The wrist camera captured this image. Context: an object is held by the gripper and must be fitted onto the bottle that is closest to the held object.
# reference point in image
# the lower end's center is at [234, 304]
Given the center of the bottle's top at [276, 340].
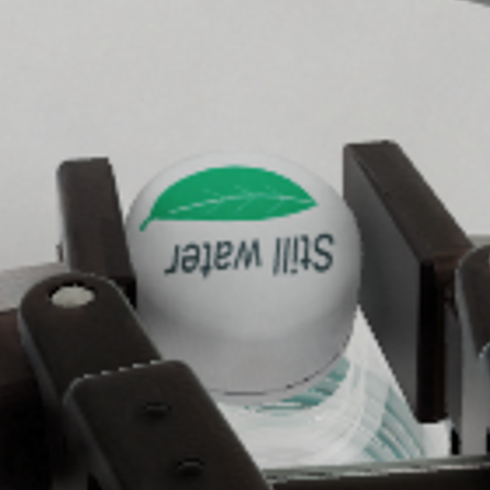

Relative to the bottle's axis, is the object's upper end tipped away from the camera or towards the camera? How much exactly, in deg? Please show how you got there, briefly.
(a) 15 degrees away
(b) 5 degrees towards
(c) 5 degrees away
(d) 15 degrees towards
If it were straight, the object would be seen about 20° from end-on
It's seen about 35° from end-on
Its upper end leans 35 - 20 = 15° away from the camera, so its lower end points towards the camera
Answer: a
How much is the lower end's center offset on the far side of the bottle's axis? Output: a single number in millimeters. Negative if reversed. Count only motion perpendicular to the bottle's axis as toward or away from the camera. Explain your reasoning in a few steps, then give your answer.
Lower end at [234, 304], bottle at [276, 340]
Gap along the axis ≈ 10.0 mm
Pushed straight on, it lands at [238, 328]
Its miss has a component of 14.8 px away from the camera
Scale that way ≈ 6.65 px/mm
Offset = 14.8 / 6.65 = 2.2 mm
Answer: 2.2
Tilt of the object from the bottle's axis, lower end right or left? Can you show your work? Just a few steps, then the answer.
Lower end at [234, 304]
10 mm back along its center line: [239, 261]
If it were straight, that would be at [231, 278]
The difference has a component of 8.9 px right
At about 7.53 px/mm, that's 8.9 / 7.53 = 1.2 mm
Its upper end leans asin(1.2 / 10) = 7° that way, so its lower end points left
Answer: Left
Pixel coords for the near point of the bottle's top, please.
[285, 428]
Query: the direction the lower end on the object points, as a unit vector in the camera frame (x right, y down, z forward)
[0.06, 0.68, 0.73]
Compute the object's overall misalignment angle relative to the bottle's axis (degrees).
15 degrees
